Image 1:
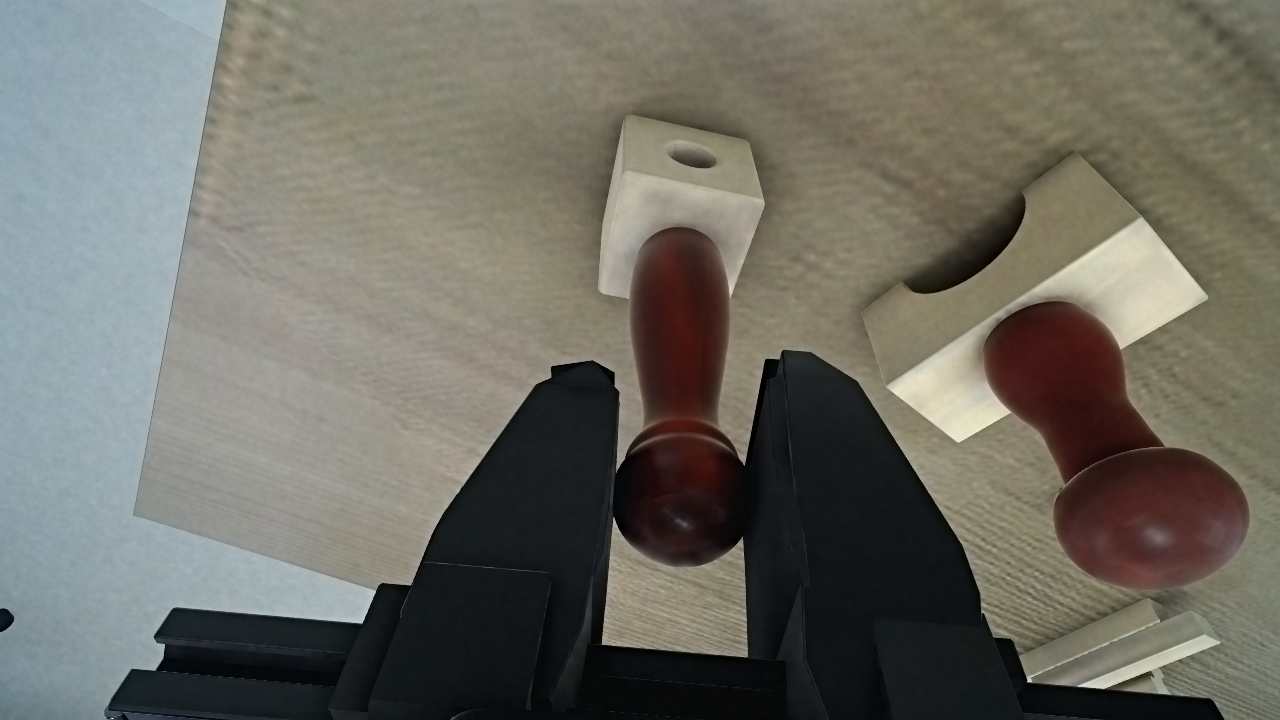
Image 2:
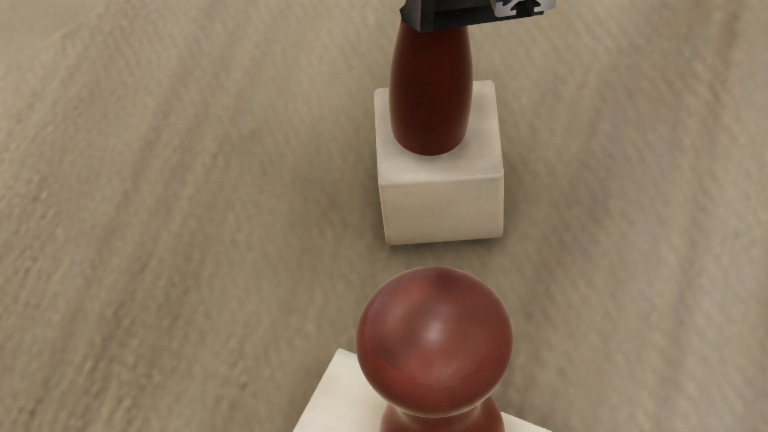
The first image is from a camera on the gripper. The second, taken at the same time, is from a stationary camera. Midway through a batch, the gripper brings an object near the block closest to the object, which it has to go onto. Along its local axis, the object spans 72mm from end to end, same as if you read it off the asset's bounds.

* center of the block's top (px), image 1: (677, 251)
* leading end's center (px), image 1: (678, 264)
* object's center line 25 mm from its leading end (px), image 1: (679, 333)
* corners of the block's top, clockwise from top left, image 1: (622, 172), (767, 203), (724, 319), (596, 295)
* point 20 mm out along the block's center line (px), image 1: (677, 310)
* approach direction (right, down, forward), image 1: [0.03, -0.65, 0.76]
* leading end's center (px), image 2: (428, 127)
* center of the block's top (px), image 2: (437, 128)
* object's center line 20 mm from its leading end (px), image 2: (431, 72)
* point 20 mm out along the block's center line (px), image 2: (433, 75)
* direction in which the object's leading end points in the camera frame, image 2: [0.00, 0.57, 0.82]
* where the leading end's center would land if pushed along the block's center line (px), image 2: (429, 131)
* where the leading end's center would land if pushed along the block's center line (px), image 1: (678, 260)
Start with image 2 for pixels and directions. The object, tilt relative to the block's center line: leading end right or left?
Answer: left
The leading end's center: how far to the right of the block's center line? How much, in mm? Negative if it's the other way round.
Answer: -2
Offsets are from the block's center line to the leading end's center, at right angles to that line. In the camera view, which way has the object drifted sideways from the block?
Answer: To the left
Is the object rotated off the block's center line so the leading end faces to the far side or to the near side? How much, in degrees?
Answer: 1° to the near side
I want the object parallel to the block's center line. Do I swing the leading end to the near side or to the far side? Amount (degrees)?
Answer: 1° to the far side
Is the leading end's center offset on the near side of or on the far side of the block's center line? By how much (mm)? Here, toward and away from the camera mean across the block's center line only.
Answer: 1 mm to the near side
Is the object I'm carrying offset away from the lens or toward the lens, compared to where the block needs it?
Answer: It's offset toward the lens.
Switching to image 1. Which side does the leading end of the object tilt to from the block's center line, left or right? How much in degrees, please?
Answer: 0°
